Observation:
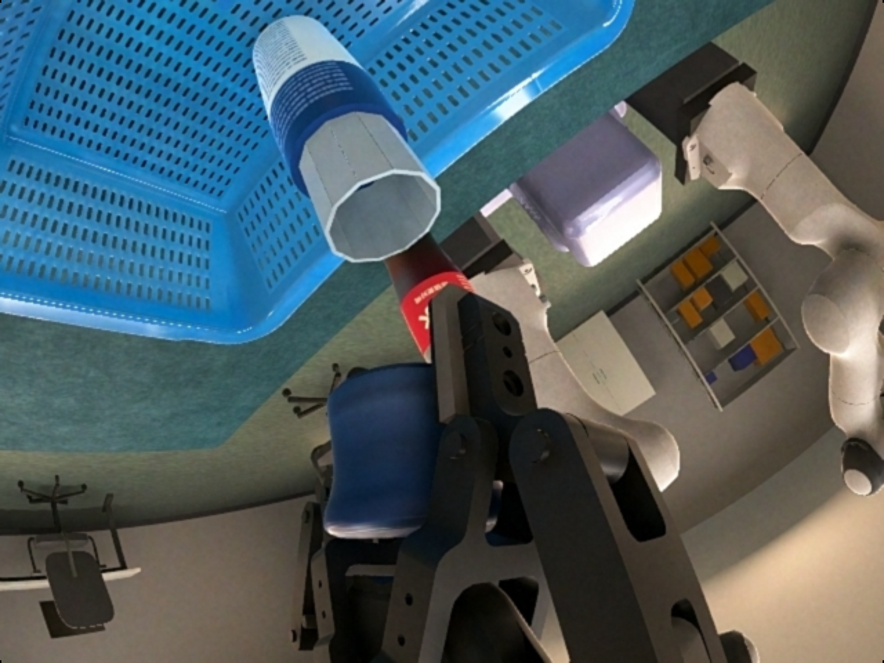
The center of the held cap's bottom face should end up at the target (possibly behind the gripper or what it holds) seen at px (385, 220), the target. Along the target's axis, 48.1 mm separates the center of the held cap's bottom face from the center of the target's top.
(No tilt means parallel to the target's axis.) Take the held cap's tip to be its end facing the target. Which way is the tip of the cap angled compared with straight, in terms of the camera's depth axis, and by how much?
Away from the camera, 11°
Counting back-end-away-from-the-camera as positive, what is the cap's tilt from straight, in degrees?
-11 degrees
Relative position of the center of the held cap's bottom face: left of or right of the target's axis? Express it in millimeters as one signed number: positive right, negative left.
-18.0
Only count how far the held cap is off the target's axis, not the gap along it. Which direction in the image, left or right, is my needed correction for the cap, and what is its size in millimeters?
Right, 18.0 mm
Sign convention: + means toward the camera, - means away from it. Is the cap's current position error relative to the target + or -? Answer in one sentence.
The error is -.
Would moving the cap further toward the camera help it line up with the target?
Yes
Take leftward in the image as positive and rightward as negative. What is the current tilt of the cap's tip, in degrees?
-17°
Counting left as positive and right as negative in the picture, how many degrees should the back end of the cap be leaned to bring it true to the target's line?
-17°
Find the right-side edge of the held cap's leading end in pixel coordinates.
[475, 383]
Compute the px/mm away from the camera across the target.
2.1
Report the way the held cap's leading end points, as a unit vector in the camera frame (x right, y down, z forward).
[-0.13, -0.83, 0.54]
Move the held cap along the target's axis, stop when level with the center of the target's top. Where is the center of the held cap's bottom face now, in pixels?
[349, 272]
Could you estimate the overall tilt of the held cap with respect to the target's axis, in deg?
20°
